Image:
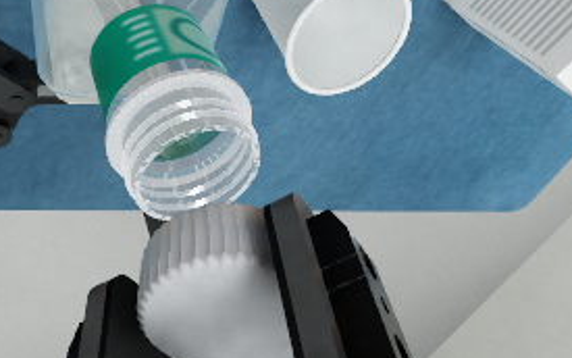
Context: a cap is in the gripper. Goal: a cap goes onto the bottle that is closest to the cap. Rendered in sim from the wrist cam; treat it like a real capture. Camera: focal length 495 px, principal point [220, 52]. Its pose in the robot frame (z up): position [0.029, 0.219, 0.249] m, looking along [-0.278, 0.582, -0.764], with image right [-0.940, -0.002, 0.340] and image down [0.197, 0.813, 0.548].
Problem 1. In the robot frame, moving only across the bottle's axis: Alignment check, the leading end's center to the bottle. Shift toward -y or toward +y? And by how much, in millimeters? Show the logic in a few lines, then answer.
Move to the right ≈ 2.1 mm, along [-0.98, -0.22, 0.00]
Move further from the camera ≈ -14.7 mm, along [-0.22, 0.98, 0.00]
y: 2.1 × -0.22 + -14.7 × 0.98 = -14.9 mm
So: -y, 14.9 mm

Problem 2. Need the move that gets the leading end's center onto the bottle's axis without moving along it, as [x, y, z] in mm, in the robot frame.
[1.2, -14.8, 0.0]

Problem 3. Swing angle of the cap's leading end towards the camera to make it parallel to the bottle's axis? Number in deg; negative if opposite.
11

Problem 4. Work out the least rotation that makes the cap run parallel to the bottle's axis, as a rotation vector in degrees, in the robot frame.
[-7, -17, 0]

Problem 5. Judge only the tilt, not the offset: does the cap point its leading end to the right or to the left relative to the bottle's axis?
Right

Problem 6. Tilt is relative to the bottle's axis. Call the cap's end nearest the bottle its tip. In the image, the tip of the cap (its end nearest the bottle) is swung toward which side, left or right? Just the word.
right

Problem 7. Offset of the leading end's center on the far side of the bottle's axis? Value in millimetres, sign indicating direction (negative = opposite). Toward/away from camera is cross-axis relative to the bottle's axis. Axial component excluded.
14.7

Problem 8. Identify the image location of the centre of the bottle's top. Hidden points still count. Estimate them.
[199, 176]

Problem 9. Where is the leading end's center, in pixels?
[223, 261]

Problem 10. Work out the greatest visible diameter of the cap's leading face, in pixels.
164 px

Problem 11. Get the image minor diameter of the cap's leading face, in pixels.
111 px

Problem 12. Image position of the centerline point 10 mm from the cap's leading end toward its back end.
[226, 302]

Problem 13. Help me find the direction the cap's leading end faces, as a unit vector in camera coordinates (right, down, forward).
[-0.04, -0.47, 0.88]

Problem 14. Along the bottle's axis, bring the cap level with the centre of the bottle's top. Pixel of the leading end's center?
[205, 214]
